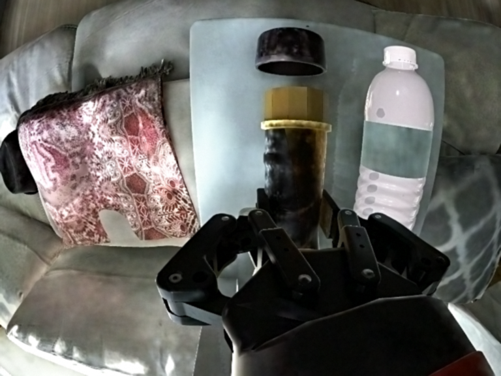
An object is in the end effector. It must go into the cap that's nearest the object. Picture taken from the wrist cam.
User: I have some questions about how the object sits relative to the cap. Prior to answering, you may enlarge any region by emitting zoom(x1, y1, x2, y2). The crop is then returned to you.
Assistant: zoom(170, 20, 440, 290)
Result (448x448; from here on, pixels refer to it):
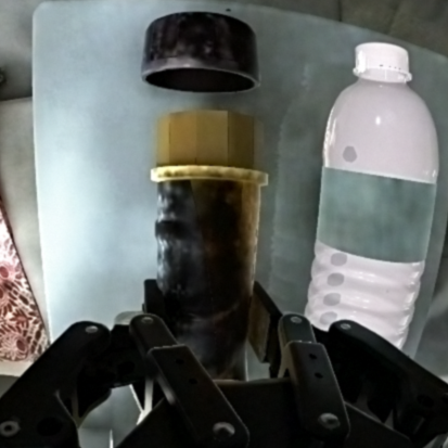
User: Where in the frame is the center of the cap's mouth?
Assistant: (200,81)
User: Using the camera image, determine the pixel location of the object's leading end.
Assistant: (210,123)
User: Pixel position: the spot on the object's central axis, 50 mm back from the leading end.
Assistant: (207,237)
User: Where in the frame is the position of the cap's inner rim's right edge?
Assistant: (254,85)
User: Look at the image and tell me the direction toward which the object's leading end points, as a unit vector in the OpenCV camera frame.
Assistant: [0.02, -0.98, -0.19]
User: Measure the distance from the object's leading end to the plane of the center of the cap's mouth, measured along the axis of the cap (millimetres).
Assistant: 18.5 mm
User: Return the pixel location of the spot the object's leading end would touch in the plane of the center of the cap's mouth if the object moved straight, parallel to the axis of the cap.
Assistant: (211,82)
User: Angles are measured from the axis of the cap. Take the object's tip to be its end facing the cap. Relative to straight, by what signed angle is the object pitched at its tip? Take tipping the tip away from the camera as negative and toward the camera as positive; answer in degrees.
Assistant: -6°
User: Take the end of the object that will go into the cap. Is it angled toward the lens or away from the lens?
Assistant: Away from the lens
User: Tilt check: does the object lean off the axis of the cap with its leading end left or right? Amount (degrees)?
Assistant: Left, 2°
